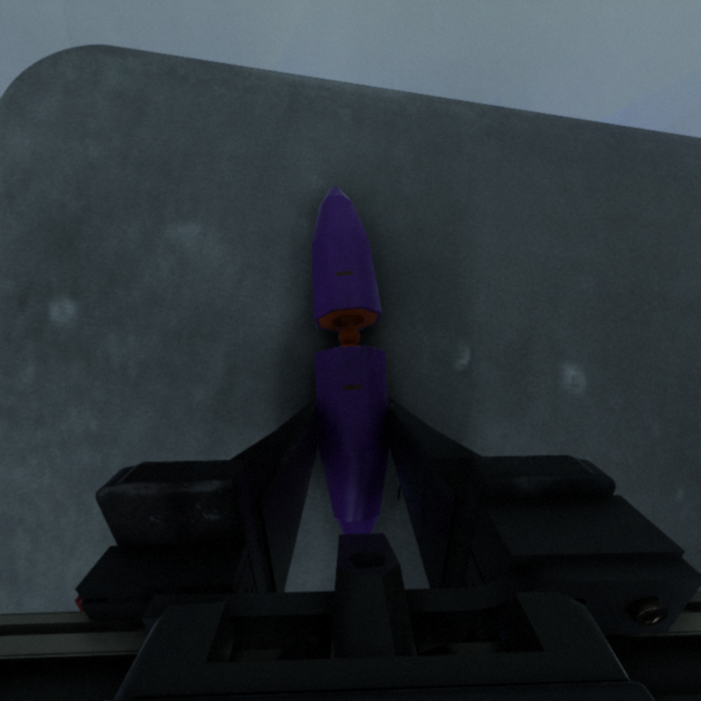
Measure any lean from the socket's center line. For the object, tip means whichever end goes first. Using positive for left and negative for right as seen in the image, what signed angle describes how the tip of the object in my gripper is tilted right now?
-3°
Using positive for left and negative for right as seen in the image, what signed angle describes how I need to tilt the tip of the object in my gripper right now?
3°
